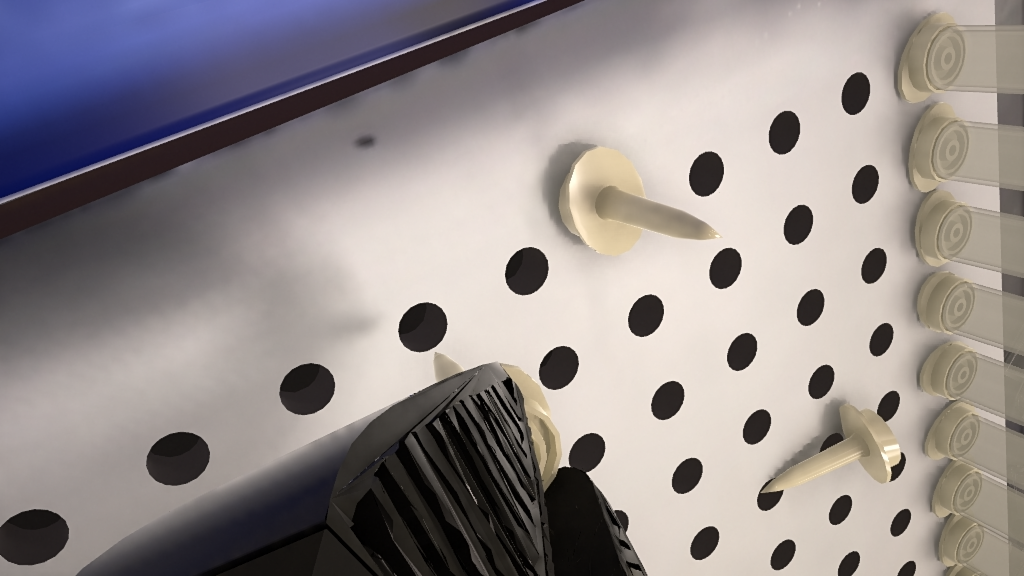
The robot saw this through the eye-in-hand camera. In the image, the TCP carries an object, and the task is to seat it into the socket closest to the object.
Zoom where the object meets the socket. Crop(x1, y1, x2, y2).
crop(330, 240, 520, 430)
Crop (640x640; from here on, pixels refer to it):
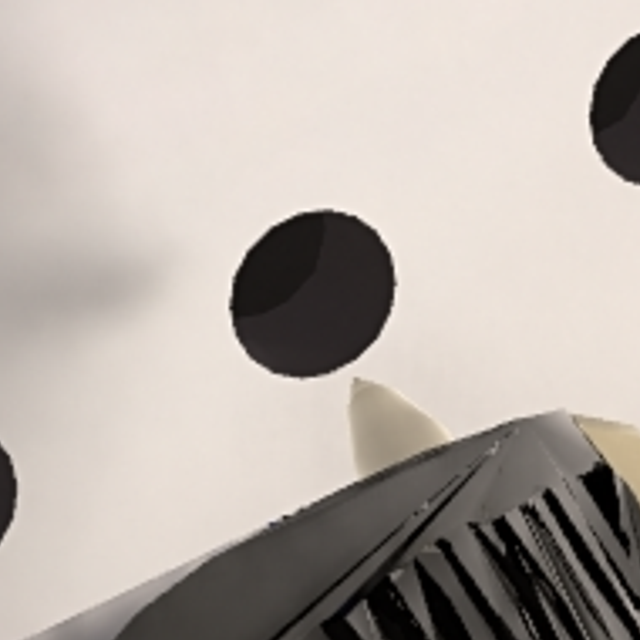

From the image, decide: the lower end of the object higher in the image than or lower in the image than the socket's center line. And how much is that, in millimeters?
1 mm higher

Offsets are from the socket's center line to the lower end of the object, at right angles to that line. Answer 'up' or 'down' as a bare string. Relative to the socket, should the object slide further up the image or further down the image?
down

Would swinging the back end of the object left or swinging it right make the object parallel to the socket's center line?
right
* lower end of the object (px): (353, 376)
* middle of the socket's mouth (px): (314, 294)
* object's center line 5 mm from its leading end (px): (376, 414)
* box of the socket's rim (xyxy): [230, 209, 395, 378]
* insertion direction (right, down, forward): [-0.47, -0.27, 0.84]
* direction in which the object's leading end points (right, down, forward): [-0.32, -0.31, 0.90]
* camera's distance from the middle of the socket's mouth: 15.0 cm
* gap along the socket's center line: 15 mm
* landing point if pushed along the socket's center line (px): (254, 290)
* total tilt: 9 deg
